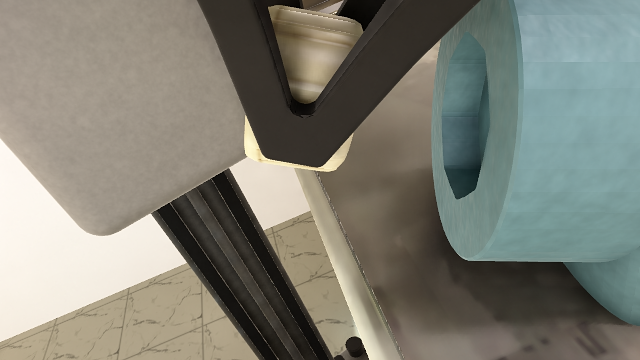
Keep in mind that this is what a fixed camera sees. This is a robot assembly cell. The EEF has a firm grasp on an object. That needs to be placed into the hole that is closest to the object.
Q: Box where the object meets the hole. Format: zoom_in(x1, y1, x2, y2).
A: zoom_in(210, 0, 540, 330)
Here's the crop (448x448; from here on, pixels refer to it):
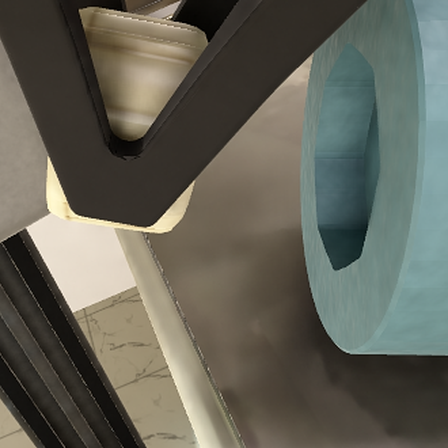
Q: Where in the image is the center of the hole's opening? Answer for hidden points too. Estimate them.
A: [340, 160]
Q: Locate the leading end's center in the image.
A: [193, 135]
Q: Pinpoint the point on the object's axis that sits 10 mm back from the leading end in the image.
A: [141, 127]
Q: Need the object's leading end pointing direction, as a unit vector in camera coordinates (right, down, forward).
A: [0.99, 0.15, 0.08]
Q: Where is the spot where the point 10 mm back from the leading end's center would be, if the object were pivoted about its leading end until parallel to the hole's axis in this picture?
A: [141, 136]
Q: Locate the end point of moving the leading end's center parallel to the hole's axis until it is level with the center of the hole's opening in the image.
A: [341, 135]
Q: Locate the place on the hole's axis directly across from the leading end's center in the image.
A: [192, 161]
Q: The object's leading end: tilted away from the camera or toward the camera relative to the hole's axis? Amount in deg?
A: 5° away
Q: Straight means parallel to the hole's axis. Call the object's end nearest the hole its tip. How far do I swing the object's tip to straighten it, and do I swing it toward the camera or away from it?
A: 5°, toward the camera
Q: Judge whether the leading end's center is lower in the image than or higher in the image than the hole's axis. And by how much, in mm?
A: 4.8 mm higher
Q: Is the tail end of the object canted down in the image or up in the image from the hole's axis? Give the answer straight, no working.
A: up
